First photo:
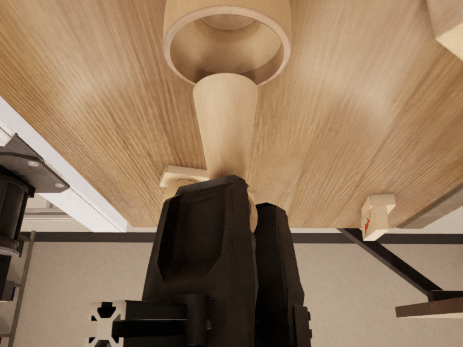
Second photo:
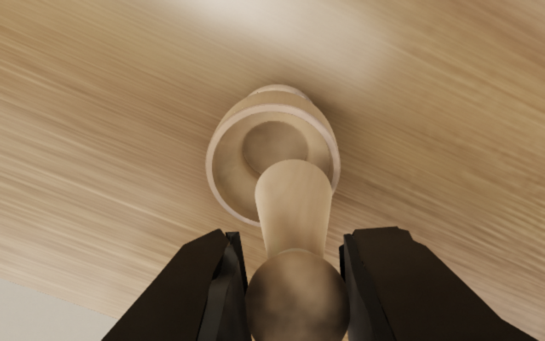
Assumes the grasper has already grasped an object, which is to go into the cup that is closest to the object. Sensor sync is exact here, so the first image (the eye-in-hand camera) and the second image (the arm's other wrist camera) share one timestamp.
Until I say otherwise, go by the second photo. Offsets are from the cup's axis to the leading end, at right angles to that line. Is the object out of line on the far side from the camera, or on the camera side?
On the far side from the camera, 3.8 mm.

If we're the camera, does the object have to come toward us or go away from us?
toward us

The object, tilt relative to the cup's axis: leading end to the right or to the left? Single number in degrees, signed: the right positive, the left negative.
0

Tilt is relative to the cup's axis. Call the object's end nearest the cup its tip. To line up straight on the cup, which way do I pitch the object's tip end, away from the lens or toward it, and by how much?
Toward the lens, 2°

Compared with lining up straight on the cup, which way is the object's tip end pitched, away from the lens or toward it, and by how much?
Away from the lens, 2°
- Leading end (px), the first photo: [225, 92]
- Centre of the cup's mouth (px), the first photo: [227, 56]
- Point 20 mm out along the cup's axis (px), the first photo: [226, 102]
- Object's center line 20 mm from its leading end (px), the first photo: [226, 138]
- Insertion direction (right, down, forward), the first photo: [0.01, -0.93, 0.37]
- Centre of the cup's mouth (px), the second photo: [272, 171]
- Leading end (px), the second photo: [293, 195]
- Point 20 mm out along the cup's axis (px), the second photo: [269, 197]
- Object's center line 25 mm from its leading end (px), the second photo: [294, 236]
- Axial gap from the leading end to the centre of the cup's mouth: 10.7 mm
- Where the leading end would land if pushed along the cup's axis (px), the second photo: [292, 181]
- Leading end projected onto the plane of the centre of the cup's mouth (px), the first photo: [225, 69]
